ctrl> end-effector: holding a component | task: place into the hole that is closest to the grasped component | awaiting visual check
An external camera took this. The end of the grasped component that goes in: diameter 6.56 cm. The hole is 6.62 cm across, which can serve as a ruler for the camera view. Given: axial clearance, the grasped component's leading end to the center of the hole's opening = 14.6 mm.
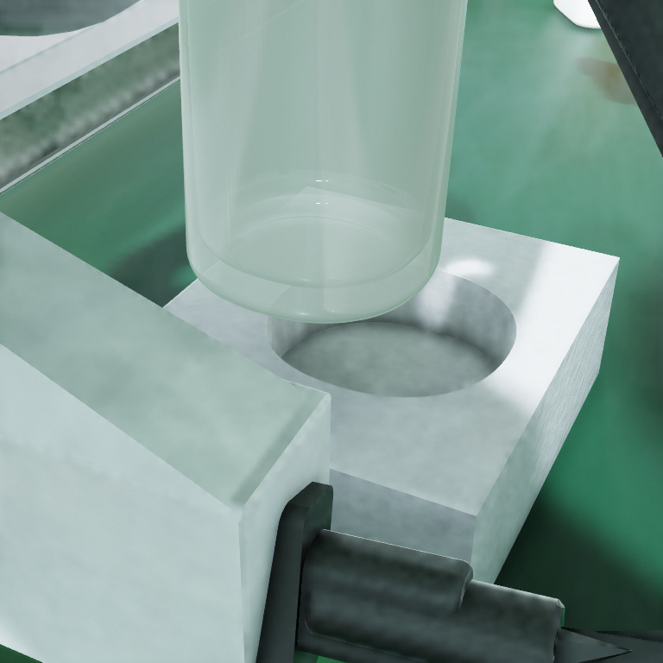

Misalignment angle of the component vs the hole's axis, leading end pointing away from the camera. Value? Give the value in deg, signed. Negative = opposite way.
+1
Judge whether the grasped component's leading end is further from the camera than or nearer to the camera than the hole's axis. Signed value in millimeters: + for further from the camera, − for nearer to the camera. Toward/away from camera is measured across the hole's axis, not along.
+6
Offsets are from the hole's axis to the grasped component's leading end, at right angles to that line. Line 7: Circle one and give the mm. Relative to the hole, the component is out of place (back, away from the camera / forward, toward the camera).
Back, away from the camera, 6 mm
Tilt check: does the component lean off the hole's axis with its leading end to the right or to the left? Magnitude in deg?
left, 1°
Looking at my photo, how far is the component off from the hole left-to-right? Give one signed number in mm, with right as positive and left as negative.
-21 mm
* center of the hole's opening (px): (390, 323)
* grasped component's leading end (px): (314, 261)
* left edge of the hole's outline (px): (264, 318)
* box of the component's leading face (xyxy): [192, 206, 434, 326]
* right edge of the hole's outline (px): (517, 327)
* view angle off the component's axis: 60°
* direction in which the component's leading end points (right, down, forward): [-0.04, 0.84, 0.55]
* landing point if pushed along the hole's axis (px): (313, 307)
